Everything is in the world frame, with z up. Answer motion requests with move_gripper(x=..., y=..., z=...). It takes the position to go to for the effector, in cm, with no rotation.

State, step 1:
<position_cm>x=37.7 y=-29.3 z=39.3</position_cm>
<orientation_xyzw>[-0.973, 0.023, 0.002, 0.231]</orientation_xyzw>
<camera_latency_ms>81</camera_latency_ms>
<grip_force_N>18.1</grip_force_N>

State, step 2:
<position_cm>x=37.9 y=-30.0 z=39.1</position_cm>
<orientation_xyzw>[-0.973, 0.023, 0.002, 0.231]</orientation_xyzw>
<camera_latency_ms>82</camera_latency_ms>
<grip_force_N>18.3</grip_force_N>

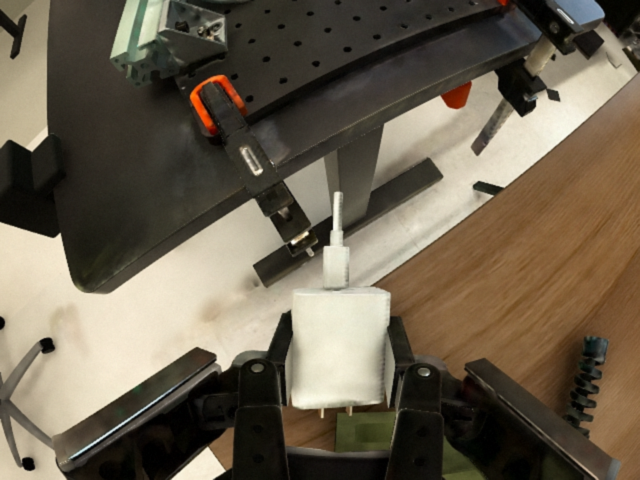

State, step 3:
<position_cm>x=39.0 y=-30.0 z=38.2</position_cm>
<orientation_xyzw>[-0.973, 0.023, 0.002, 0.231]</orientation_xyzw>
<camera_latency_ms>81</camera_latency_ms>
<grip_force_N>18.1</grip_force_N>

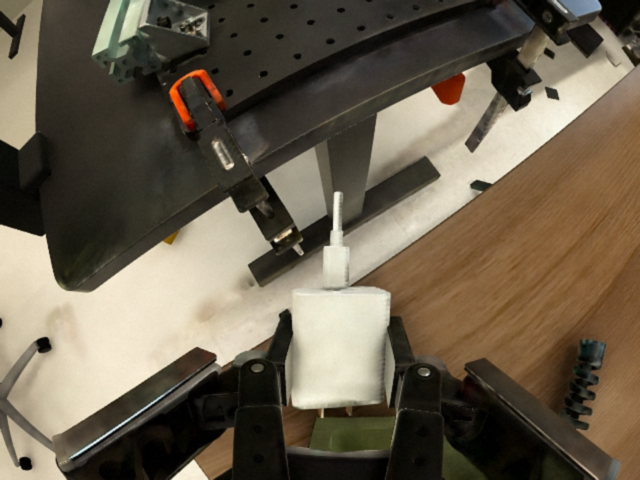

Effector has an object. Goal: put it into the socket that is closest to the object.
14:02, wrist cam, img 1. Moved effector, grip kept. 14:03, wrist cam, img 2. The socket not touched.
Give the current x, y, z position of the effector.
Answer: x=39.0 y=-30.0 z=38.2

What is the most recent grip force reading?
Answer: 18.1 N

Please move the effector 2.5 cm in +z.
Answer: move_gripper(x=39.0, y=-30.0, z=40.7)
